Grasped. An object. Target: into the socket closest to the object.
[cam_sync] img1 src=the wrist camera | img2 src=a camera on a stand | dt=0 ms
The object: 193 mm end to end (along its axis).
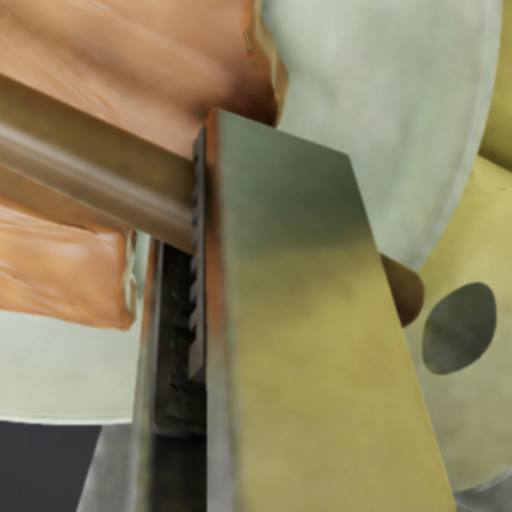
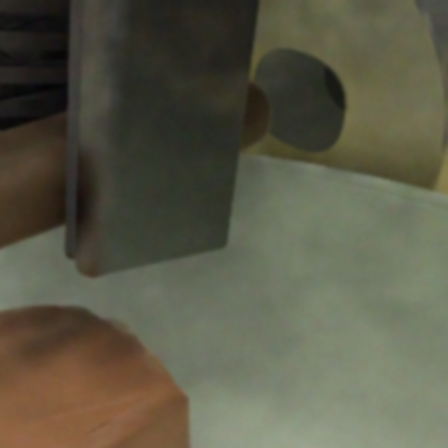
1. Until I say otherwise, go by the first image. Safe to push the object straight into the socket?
No. Shift the object 1.8 mm away from the camera. Then guide it straight in.
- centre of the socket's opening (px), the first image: (456, 328)
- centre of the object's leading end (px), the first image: (408, 308)
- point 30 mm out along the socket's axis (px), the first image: (305, 261)
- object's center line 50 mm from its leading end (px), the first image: (125, 180)
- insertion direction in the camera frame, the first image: [0.88, 0.41, 0.23]
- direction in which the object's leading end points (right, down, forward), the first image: [0.88, 0.41, 0.22]
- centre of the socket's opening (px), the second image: (297, 100)
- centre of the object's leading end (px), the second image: (247, 105)
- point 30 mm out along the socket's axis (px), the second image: (162, 146)
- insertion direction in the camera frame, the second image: [0.62, -0.37, 0.70]
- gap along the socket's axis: 10.9 mm
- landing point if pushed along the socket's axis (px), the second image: (291, 90)
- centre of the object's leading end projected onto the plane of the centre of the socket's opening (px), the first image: (462, 332)
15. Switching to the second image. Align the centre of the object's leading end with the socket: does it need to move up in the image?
no
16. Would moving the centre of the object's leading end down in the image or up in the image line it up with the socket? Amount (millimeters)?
down, 1.7 mm
